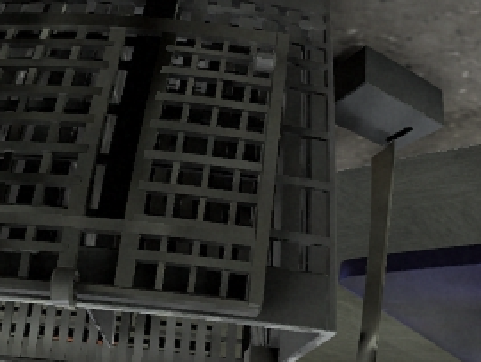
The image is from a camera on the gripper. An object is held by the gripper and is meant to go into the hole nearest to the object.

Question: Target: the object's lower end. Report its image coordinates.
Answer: [383, 149]
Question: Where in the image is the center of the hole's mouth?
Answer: [398, 134]
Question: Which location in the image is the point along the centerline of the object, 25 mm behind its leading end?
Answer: [383, 191]
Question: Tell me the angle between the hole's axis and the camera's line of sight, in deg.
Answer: 57
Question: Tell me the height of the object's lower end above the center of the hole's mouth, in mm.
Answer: 3.9
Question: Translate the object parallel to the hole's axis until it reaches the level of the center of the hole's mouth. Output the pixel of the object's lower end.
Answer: [383, 141]
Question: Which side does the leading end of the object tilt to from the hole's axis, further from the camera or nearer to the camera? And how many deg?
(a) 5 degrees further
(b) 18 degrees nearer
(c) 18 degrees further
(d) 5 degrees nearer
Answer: c
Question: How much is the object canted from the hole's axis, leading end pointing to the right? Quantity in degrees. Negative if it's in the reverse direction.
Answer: -1
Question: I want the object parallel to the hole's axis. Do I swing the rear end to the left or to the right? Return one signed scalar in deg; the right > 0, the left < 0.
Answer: -1
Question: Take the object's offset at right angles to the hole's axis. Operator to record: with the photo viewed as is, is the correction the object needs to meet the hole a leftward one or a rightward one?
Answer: Rightward
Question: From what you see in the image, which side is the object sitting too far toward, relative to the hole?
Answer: The left
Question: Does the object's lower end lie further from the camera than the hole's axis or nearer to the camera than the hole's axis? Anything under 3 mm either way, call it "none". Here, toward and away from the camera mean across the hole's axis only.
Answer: Further
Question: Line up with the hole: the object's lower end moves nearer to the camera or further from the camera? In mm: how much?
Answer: 6.0 mm nearer
